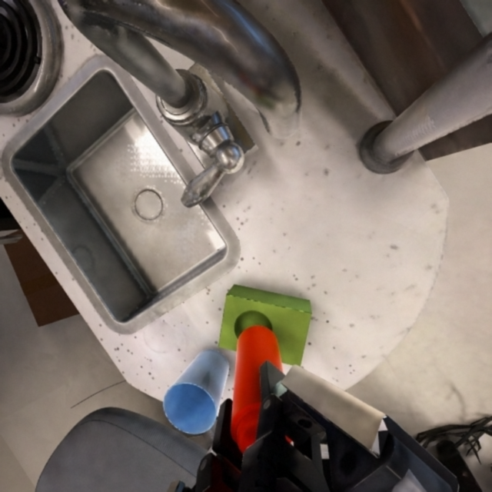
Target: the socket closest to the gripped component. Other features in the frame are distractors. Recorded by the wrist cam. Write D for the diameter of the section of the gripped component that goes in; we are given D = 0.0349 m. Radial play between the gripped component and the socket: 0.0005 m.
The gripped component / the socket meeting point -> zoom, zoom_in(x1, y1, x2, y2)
zoom_in(200, 280, 300, 380)
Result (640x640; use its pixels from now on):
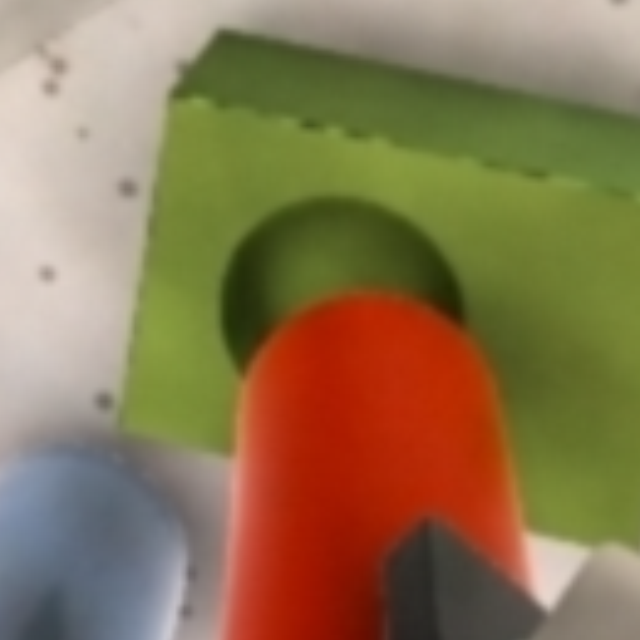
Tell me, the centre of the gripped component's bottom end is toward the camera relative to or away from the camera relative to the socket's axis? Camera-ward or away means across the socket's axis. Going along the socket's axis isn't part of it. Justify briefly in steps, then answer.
Leading end at (368,411), socket at (340,316)
Gap along the axis ≈ 16.6 mm
Pushed straight in, it lands at (384,353)
Its miss has a component of 19.9 px away from the camera
Scale that way ≈ 6.54 px/mm
Offset = 19.9 / 6.54 = 3.0 mm
Answer: Away
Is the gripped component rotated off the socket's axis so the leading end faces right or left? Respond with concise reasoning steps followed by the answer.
Leading end at (368,411)
30 mm back along its center line: (379,537)
If it were straight, that would be at (332,538)
The difference has a component of 44.5 px right
At about 8.78 px/mm, that's 44.5 / 8.78 = 5.1 mm
Its rear end leans asin(5.1 / 30) = 10° that way, so its leading end points left
Answer: Left
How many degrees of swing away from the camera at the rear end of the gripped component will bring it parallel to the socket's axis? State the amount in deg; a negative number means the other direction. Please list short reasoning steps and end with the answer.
Leading end at (368,411)
30 mm back along its center line: (379,537)
If it were straight, that would be at (332,538)
The difference has a component of 15.6 px toward the camera
At about 7.85 px/mm, that's 15.6 / 7.85 = 2.0 mm
Its rear end leans asin(2.0 / 30) = 4° that way, so its leading end points away from the camera
Answer: 4
